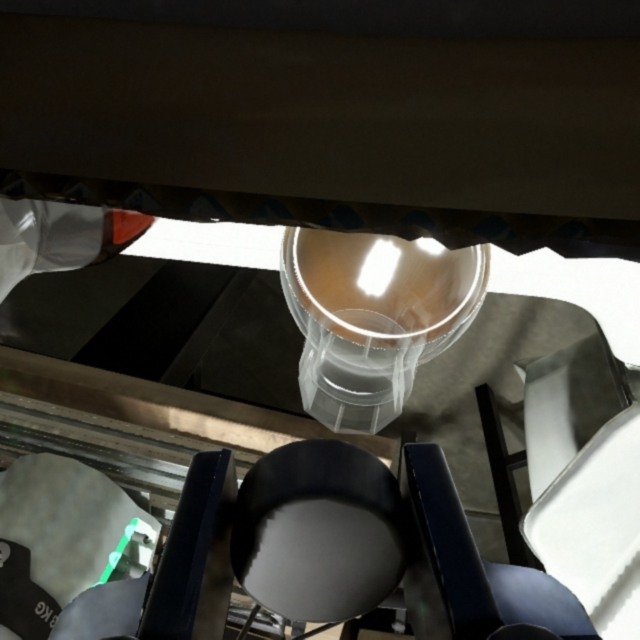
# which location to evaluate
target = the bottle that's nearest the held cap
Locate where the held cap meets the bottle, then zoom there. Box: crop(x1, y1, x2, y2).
crop(110, 250, 500, 640)
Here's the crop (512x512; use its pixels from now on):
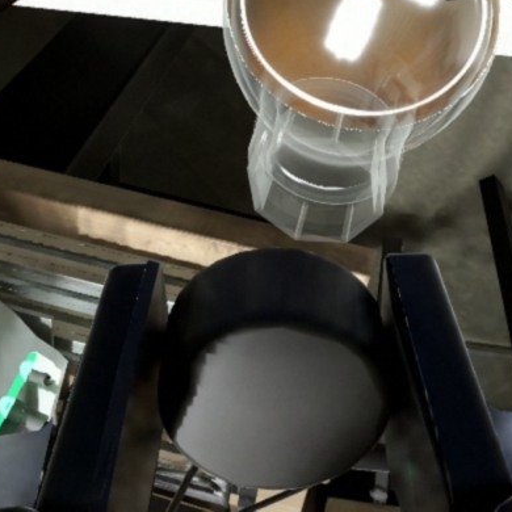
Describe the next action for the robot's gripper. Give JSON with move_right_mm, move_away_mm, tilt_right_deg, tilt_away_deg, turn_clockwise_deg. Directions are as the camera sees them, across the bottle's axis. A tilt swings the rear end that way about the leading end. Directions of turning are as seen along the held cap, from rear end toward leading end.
{"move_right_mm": 0.4, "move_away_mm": 0.3, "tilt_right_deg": -10, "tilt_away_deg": 11, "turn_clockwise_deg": 0}
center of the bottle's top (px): [313, 192]
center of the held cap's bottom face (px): [275, 336]
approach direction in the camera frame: [0.20, -0.53, 0.82]
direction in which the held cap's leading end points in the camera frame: [0.00, -0.40, 0.92]
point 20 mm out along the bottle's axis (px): [292, 276]
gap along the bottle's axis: 31.8 mm
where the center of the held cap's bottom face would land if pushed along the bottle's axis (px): [312, 190]
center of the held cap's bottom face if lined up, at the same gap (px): [277, 338]
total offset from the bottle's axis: 0.5 mm
